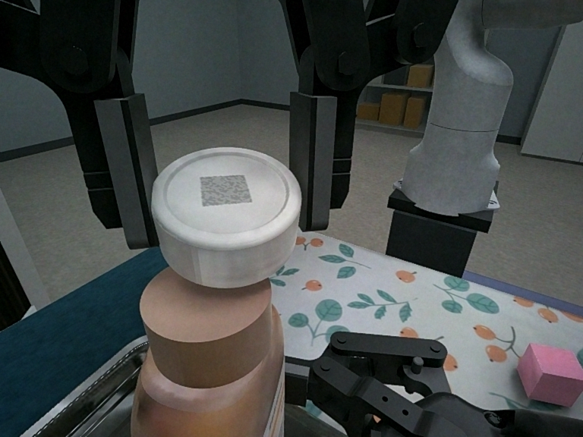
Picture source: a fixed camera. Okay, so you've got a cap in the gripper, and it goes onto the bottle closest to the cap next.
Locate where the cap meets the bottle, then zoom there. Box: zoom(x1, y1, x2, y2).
zoom(60, 117, 380, 437)
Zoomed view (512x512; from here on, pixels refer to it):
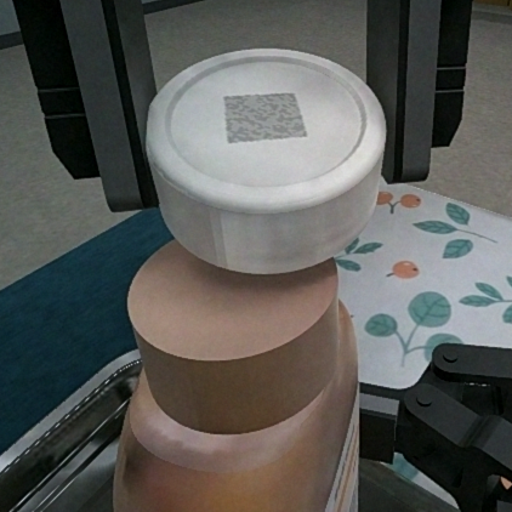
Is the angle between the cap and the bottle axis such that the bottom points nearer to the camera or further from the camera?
Further
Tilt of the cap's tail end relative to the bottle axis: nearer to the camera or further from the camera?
Nearer
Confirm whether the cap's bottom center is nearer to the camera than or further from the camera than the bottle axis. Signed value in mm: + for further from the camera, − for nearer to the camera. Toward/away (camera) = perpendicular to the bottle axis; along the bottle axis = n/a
13.0
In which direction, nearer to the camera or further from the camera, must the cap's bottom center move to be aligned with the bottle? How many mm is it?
13.0 mm nearer
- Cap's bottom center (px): [272, 183]
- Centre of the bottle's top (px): [236, 278]
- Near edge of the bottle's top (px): [240, 359]
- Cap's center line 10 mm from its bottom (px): [270, 146]
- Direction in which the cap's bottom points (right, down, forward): [-0.10, 0.69, 0.71]
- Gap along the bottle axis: 11.2 mm
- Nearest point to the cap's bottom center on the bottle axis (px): [229, 227]
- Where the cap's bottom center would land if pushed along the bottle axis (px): [275, 230]
